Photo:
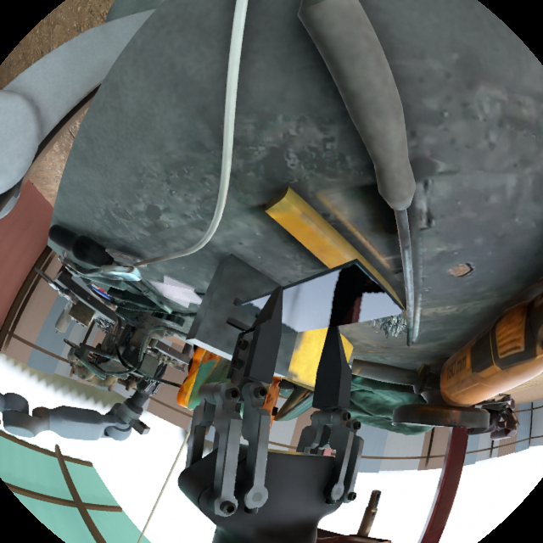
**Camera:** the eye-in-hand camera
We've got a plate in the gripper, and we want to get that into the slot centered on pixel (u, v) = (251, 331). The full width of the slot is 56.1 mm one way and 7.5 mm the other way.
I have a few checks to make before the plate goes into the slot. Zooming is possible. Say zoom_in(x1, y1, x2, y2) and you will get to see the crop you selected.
zoom_in(160, 170, 470, 480)
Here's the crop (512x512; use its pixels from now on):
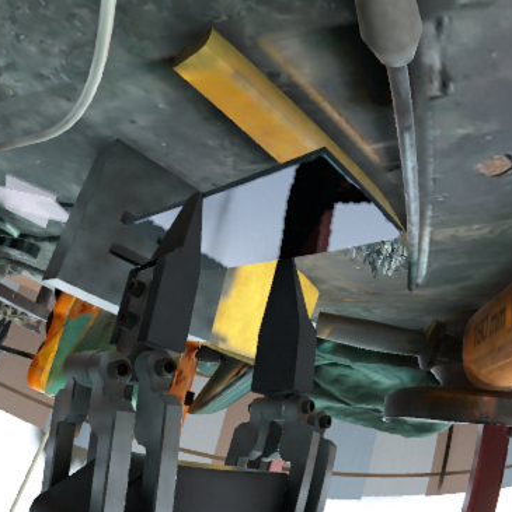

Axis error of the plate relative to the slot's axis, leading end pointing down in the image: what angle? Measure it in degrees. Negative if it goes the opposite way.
-1

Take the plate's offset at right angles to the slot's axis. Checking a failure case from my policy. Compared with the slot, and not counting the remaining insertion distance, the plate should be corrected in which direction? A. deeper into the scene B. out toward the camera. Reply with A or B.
A

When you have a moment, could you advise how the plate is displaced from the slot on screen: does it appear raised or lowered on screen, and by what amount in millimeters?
Raised, 8.2 mm

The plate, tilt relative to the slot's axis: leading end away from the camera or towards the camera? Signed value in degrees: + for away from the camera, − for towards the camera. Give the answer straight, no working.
0

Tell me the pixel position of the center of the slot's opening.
(149, 266)

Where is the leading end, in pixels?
(167, 247)

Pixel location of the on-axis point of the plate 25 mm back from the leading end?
(198, 240)

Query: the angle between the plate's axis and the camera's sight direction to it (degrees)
35

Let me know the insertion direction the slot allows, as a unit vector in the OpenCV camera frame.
[-0.59, 0.30, 0.76]

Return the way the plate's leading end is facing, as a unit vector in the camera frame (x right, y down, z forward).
[-0.59, 0.28, 0.75]

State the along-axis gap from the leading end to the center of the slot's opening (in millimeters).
40.0

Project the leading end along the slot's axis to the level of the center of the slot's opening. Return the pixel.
(129, 256)

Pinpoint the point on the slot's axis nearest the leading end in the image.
(190, 259)
